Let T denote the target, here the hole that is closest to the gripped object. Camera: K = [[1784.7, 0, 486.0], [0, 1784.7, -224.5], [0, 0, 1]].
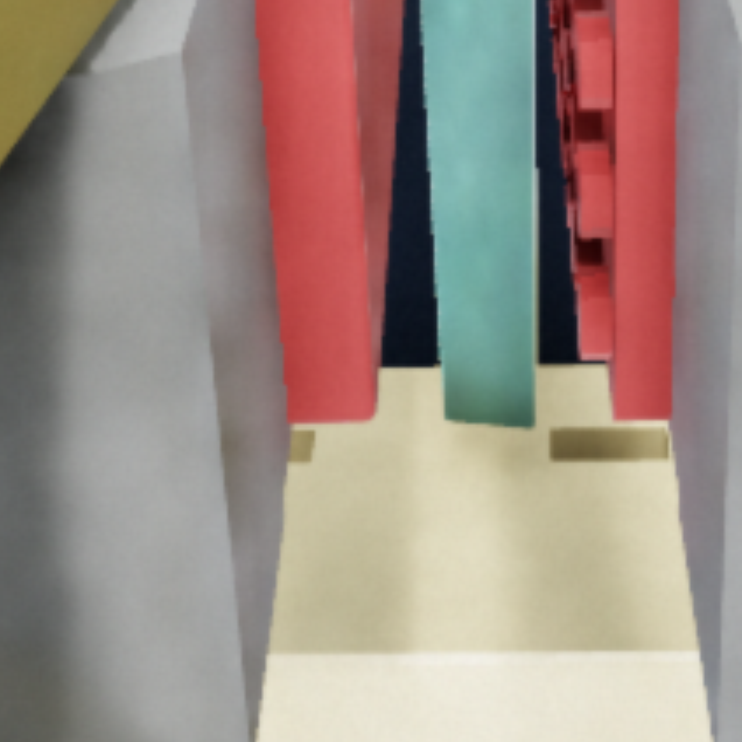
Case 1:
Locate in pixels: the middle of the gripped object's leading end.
[490, 418]

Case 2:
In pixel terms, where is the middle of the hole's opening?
[608, 444]

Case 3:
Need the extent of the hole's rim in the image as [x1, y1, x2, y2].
[549, 427, 670, 461]

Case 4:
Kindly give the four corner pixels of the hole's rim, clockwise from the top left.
[549, 428], [666, 427], [670, 460], [549, 461]

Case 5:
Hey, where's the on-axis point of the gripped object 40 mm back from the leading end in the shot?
[480, 100]

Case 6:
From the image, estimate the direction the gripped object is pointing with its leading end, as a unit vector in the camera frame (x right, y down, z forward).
[0.02, 0.80, 0.60]

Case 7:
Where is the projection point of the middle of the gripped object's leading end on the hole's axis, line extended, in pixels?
[608, 419]

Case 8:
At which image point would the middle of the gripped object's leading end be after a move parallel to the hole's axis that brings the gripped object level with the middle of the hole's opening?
[491, 443]

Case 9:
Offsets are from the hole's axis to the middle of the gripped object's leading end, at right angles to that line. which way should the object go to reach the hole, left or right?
right

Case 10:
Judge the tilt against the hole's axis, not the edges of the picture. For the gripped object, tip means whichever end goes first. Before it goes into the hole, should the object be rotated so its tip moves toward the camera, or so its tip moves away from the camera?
It should be rotated so its tip moves toward the camera.

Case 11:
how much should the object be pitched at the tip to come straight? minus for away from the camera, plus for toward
+15°

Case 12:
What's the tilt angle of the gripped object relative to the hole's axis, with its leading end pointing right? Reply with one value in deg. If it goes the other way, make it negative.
-1

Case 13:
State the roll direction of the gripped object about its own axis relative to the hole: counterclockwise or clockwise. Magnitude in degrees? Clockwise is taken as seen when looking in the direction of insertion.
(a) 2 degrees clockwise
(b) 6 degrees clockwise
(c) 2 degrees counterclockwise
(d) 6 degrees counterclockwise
b
